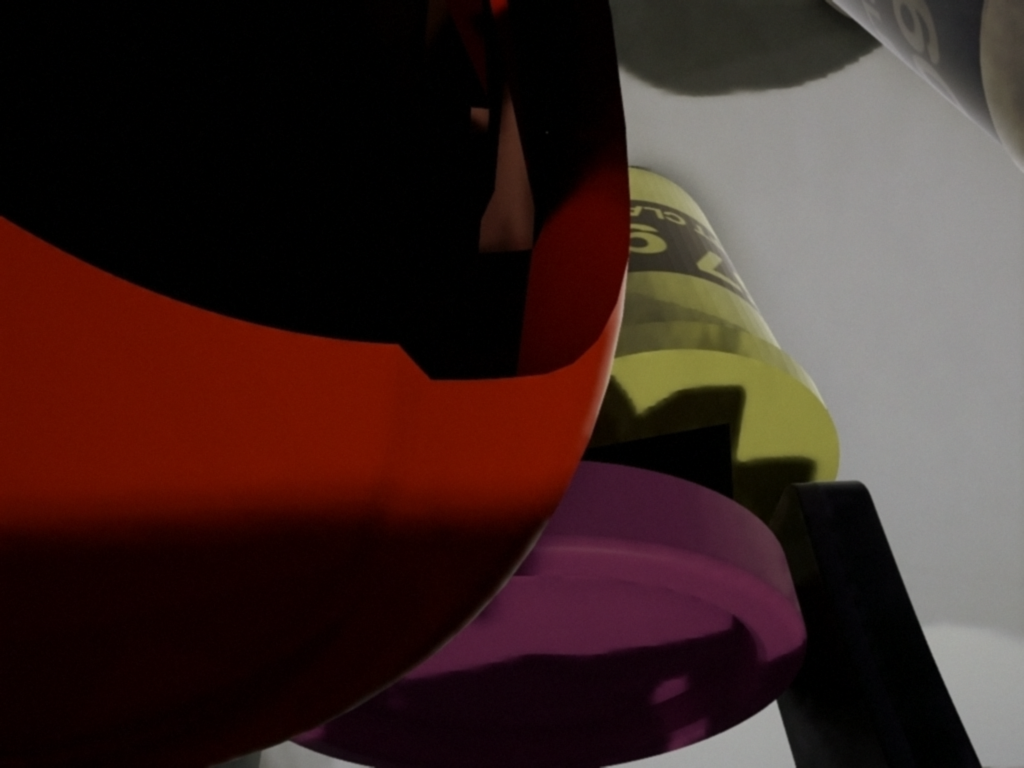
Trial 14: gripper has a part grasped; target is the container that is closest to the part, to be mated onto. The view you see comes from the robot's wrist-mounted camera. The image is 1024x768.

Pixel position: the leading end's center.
(517, 615)
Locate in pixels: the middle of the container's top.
(652, 492)
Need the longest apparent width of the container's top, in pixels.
374
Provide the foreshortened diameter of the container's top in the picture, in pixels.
245
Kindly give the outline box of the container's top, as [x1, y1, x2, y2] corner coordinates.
[468, 348, 840, 600]
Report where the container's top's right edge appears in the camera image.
(840, 465)
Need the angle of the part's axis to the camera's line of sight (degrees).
64
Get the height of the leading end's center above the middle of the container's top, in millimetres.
23.3
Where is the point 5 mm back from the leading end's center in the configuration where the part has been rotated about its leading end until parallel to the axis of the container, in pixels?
(520, 663)
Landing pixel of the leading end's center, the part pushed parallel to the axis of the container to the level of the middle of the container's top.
(505, 441)
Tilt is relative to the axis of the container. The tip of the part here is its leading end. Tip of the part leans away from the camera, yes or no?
No
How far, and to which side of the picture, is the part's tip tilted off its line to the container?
2° to the right
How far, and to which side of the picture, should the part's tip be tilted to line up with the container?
2° to the left
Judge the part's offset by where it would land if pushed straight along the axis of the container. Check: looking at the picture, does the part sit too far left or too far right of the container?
Too far left
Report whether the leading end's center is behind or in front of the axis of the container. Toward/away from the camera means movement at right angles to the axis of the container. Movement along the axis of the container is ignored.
In front
